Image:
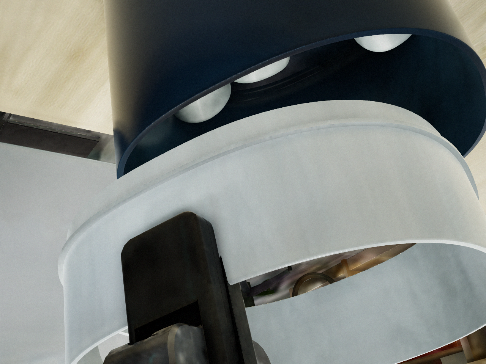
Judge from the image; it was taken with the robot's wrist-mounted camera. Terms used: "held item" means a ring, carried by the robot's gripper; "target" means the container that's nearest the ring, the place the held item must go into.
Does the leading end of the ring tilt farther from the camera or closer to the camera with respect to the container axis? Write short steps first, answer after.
Leading end at (272, 235)
30 mm back along its center line: (293, 316)
If it were straight, that would be at (293, 318)
The difference has a component of 2.1 px closer to the camera
At about 0.68 px/mm, that's 2.1 / 0.68 = 3.1 mm
Its tail end leans asin(3.1 / 30) = 6° that way, so its leading end points farther from the camera
Answer: farther
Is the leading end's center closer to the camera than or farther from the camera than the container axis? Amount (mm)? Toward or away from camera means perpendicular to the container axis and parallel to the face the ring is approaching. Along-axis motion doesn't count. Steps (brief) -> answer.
Leading end at (272, 235), container at (309, 166)
Gap along the axis ≈ 25.9 mm
Pushed straight in, it lands at (257, 172)
Its miss has a component of 7.8 px closer to the camera
Scale that way ≈ 1.21 px/mm
Offset = 7.8 / 1.21 = 6.4 mm
Answer: closer, 6.4 mm
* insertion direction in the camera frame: [-0.20, -0.87, 0.45]
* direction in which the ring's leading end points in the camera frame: [-0.18, -0.82, 0.54]
